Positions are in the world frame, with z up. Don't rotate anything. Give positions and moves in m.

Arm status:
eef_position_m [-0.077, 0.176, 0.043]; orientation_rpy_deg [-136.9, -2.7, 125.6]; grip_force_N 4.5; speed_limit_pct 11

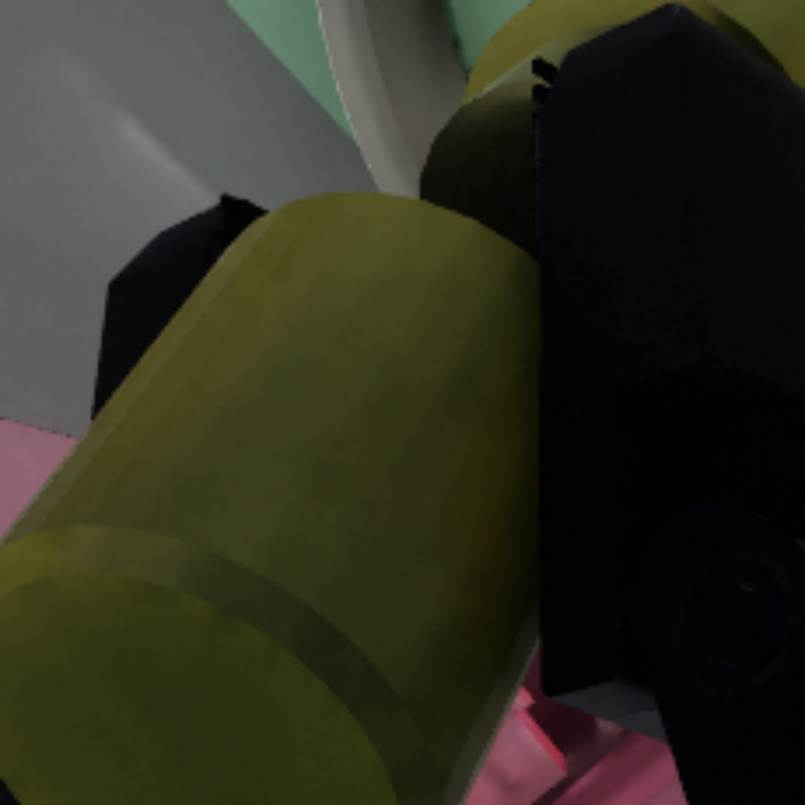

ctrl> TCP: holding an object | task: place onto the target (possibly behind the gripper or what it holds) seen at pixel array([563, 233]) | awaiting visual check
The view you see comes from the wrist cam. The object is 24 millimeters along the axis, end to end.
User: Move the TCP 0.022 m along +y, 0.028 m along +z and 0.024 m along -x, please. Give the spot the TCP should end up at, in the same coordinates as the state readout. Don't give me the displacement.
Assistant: [-0.101, 0.198, 0.071]
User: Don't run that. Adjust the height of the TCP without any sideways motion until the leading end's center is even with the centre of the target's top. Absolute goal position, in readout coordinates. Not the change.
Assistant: [-0.077, 0.176, 0.030]
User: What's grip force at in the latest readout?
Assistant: 4.5 N
